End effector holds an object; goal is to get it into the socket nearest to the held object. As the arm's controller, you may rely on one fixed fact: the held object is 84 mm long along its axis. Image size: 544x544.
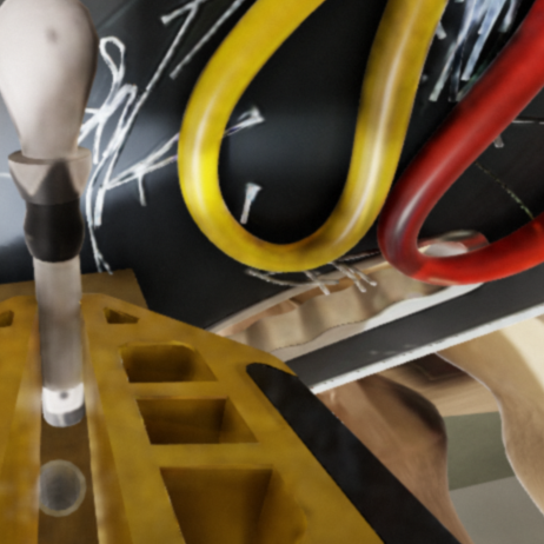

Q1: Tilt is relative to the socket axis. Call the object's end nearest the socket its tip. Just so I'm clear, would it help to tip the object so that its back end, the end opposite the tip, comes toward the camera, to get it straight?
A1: Yes
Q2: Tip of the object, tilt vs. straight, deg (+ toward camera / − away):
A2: 11°
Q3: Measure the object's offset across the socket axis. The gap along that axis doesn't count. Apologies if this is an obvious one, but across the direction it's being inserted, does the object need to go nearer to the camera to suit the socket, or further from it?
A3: nearer
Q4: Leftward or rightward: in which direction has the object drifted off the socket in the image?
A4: Rightward
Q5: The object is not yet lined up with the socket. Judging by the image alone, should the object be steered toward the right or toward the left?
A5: Toward the left
